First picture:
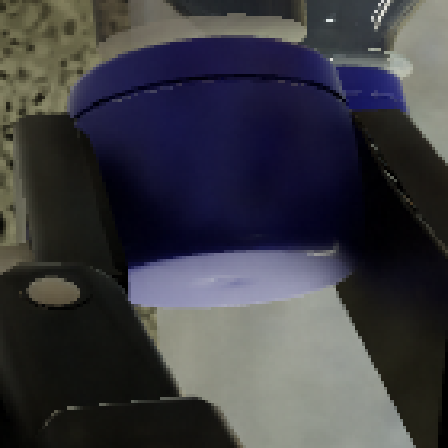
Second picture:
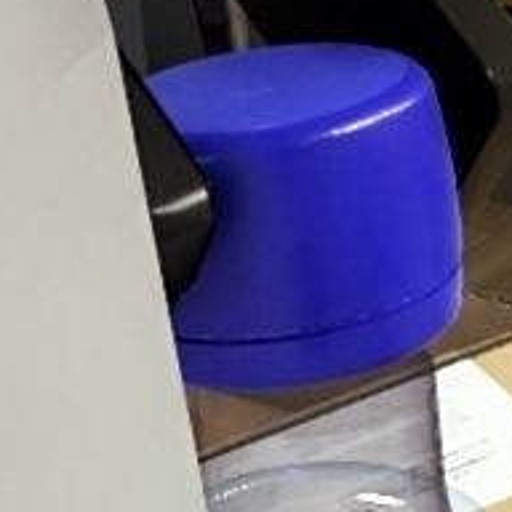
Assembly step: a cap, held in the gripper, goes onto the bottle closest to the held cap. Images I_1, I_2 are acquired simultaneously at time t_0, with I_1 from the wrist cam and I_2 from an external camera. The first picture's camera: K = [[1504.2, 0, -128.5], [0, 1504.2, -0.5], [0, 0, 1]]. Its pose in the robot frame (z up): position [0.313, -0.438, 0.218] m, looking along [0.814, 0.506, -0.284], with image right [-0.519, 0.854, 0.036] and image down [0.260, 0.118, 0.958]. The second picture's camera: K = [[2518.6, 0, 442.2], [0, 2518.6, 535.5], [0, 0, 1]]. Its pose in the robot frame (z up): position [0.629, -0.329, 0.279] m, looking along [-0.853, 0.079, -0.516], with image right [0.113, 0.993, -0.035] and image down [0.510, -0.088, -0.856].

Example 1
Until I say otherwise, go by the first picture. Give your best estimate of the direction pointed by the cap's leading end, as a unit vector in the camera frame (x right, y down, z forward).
[-0.02, -0.91, 0.41]

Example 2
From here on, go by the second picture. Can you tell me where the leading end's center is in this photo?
[297, 328]

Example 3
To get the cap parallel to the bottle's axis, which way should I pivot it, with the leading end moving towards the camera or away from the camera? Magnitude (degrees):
away, 6°

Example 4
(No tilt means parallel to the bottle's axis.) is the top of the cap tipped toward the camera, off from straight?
no

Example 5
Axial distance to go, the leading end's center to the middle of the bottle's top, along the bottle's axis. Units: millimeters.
4.7 mm

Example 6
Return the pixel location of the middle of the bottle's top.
[307, 374]

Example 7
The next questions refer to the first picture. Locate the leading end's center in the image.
[199, 84]

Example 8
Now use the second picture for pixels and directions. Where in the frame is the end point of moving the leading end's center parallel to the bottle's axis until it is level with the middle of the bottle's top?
[301, 376]

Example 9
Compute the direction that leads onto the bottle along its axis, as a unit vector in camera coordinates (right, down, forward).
[0.03, 0.86, 0.52]

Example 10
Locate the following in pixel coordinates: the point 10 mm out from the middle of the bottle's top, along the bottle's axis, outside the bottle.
[300, 271]

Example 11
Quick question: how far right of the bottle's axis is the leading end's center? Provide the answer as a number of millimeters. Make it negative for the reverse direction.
-0.6

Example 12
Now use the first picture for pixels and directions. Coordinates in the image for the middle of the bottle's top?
[200, 43]

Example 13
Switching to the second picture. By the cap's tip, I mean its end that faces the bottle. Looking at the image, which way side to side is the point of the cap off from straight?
Right

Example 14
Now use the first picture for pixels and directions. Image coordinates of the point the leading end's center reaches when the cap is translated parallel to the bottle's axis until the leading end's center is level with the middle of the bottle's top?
[195, 43]
